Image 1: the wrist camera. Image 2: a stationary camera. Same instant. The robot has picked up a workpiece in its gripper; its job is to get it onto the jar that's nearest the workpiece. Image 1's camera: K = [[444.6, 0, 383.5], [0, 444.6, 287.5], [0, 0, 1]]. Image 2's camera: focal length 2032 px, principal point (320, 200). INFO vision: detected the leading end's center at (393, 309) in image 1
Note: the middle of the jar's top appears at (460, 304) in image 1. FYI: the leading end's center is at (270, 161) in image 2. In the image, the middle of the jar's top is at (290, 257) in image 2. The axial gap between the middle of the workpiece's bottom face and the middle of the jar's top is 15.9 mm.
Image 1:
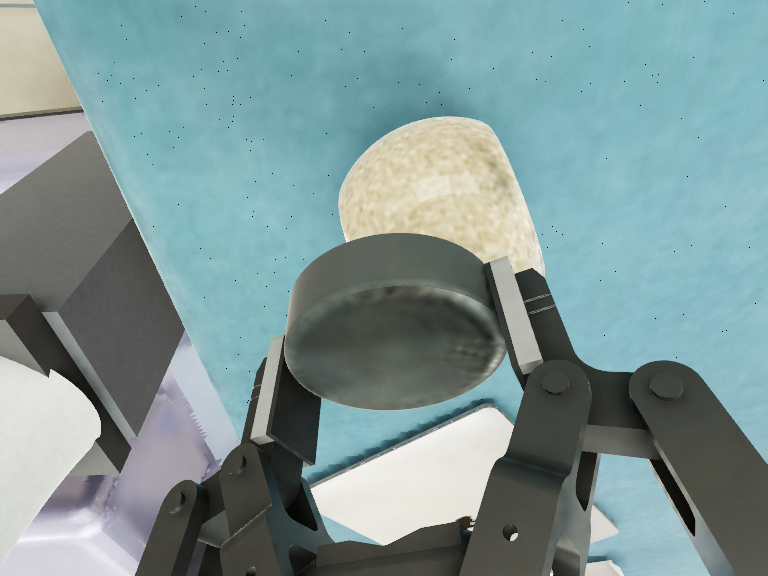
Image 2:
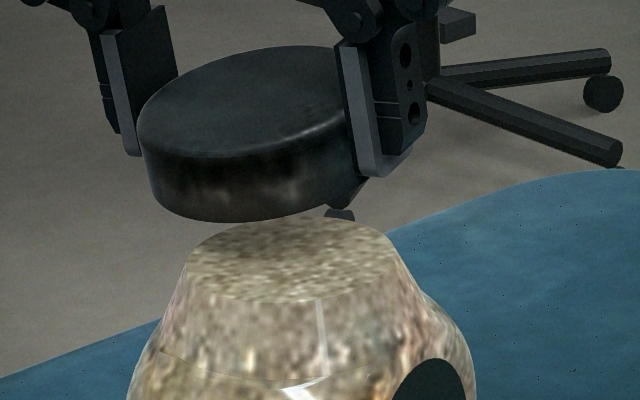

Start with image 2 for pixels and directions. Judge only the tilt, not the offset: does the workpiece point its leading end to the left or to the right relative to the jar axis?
Right
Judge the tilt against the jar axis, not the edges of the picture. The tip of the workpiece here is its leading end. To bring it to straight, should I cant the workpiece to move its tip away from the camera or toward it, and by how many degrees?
Tip toward the camera, 6°
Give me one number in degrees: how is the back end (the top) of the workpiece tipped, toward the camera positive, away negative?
+6°
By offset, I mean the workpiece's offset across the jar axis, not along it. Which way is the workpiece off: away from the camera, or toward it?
away
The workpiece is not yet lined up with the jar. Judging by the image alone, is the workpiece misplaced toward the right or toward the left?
Toward the left
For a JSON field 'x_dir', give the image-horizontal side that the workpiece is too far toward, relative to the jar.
left
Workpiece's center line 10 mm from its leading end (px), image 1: (395, 335)
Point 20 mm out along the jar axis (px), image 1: (471, 344)
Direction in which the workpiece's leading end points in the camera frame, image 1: [-0.05, -0.74, 0.67]
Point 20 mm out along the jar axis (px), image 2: (284, 185)
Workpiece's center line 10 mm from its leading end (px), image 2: (263, 128)
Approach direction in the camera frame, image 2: [0.06, 0.92, 0.38]
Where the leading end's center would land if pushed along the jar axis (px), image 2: (274, 215)
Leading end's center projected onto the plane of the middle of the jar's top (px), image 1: (391, 279)
